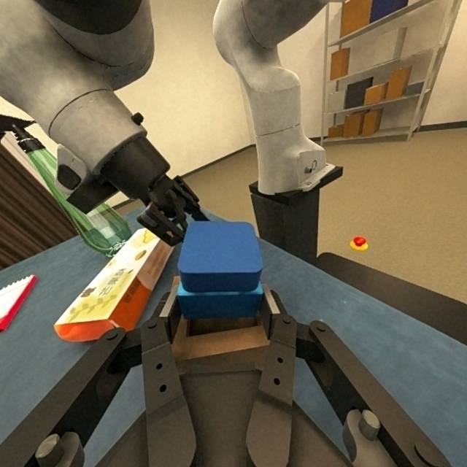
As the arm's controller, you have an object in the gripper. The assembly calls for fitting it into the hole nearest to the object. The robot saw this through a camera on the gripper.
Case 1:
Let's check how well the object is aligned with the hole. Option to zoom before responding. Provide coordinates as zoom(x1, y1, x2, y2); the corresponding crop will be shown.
zoom(100, 200, 280, 380)
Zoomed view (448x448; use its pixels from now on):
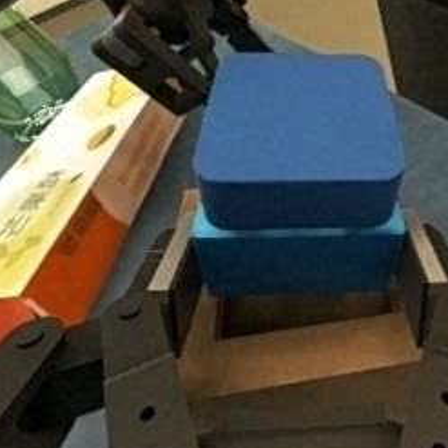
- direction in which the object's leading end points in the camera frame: [-0.05, 0.78, 0.62]
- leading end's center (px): [300, 214]
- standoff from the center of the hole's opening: 13.5 mm
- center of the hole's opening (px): [304, 252]

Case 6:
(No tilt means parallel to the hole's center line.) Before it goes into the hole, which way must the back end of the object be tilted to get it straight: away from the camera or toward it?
The back end must be tilted 17° away from the camera.

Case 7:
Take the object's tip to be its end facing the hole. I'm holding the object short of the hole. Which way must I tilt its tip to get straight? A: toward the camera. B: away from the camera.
A
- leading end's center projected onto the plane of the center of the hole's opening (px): [301, 240]
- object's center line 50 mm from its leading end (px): [301, 126]

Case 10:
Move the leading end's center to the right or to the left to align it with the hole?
right

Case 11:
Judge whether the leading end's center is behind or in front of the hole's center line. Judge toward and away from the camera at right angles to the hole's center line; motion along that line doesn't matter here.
behind

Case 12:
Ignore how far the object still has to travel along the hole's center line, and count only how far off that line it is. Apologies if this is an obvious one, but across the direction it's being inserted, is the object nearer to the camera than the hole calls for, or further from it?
further
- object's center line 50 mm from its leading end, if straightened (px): [298, 102]

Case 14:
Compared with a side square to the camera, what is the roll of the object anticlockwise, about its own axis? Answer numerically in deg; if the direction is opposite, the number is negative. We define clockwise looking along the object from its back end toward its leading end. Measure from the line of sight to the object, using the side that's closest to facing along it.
0
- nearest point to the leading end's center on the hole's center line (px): [303, 225]
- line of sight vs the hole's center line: 46 degrees

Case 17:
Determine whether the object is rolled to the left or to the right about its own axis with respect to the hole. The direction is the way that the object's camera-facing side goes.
left

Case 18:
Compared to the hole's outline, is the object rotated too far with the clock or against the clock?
with
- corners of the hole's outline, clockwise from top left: [226, 208], [363, 194], [410, 310], [213, 341]
